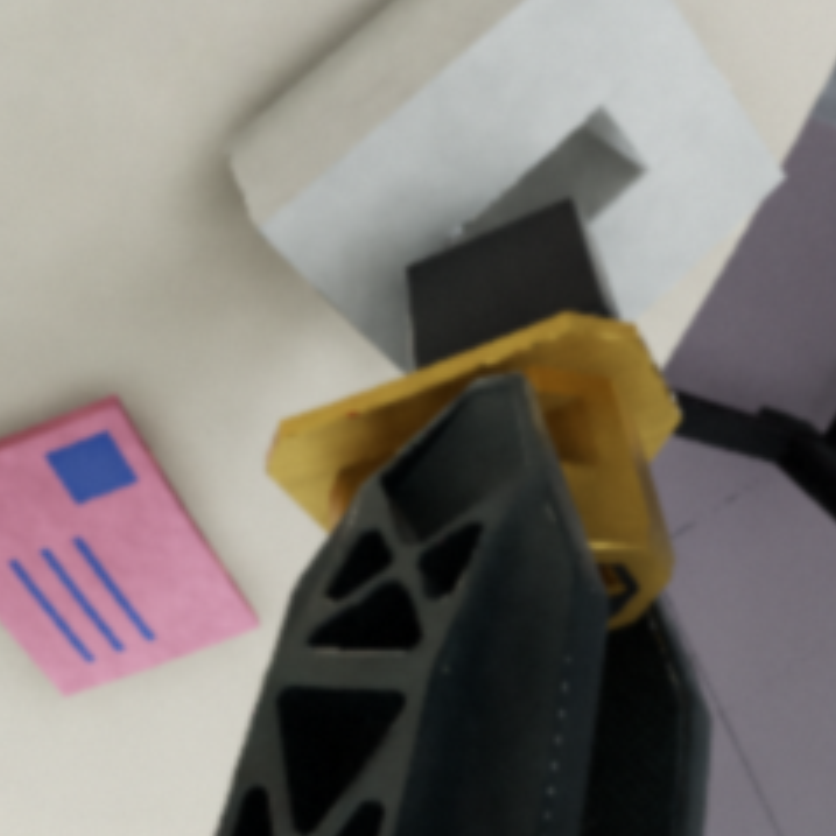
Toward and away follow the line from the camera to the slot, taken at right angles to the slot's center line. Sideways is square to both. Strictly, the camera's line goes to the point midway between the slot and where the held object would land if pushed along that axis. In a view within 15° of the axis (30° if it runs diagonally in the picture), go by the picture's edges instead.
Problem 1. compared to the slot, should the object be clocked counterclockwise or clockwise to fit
counterclockwise
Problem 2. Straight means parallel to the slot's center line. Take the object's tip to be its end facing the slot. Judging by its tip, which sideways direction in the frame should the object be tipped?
Left
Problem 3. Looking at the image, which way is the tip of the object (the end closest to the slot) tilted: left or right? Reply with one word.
right
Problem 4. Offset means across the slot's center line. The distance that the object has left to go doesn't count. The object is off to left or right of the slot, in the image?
Left
